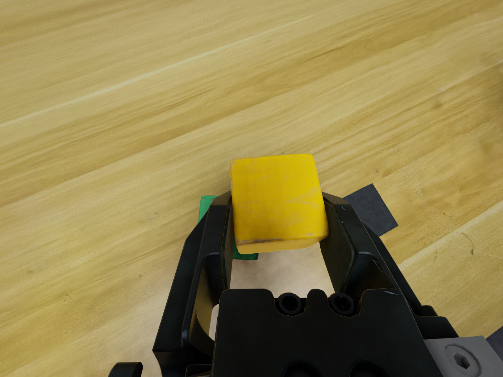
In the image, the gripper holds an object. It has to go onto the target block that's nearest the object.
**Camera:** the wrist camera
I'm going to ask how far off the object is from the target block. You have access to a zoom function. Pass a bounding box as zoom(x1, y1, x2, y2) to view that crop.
zoom(200, 110, 440, 350)
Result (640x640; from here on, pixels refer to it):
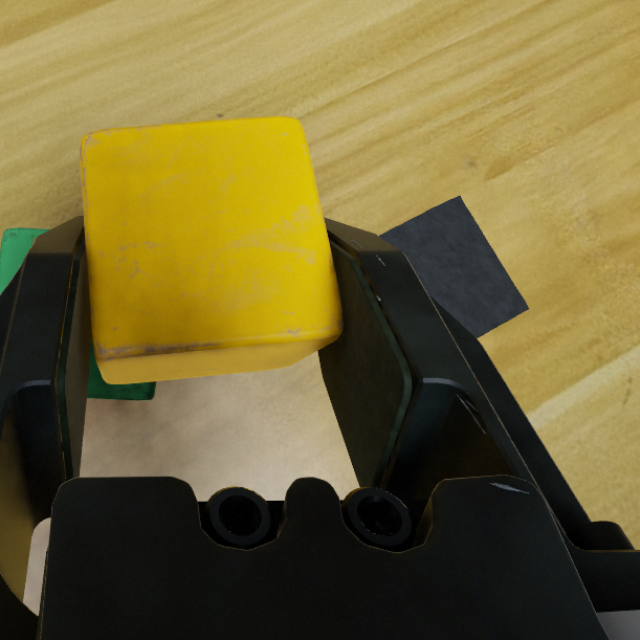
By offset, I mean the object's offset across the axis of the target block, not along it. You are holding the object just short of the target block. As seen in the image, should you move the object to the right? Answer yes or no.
No
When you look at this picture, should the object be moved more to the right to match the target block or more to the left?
left
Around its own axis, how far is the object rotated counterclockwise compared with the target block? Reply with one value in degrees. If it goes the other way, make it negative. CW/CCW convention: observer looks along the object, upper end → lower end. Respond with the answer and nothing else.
+8
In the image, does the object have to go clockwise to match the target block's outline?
Yes.
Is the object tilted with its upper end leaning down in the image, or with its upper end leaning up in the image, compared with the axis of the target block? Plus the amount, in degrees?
Up, 6 degrees
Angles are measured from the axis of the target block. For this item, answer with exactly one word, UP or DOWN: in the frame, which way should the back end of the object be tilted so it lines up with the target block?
DOWN
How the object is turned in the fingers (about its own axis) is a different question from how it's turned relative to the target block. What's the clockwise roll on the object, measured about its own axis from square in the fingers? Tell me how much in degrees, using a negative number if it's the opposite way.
-5
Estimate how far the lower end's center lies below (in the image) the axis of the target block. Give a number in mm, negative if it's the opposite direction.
-4
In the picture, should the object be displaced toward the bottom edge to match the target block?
Yes
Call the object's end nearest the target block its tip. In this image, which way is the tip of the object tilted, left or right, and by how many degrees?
Right, 3 degrees
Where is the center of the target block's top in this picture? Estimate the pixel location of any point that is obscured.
(76, 310)
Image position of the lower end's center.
(186, 286)
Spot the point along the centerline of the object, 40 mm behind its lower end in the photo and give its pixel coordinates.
(206, 225)
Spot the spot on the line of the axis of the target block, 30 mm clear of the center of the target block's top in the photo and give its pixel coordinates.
(72, 292)
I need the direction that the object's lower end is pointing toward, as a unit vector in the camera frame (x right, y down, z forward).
[-0.01, 0.36, 0.93]
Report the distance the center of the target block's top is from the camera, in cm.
15.6 cm
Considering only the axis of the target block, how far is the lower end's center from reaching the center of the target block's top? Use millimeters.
Can't tell exactly when looking along the axis: about 6 to 23 mm. A look from the side would help.
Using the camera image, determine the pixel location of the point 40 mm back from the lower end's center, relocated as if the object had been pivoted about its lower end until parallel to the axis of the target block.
(219, 248)
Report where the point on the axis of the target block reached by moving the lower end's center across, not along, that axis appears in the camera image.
(74, 303)
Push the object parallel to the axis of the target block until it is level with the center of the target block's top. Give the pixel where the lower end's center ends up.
(178, 294)
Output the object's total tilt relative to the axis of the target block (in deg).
6 degrees
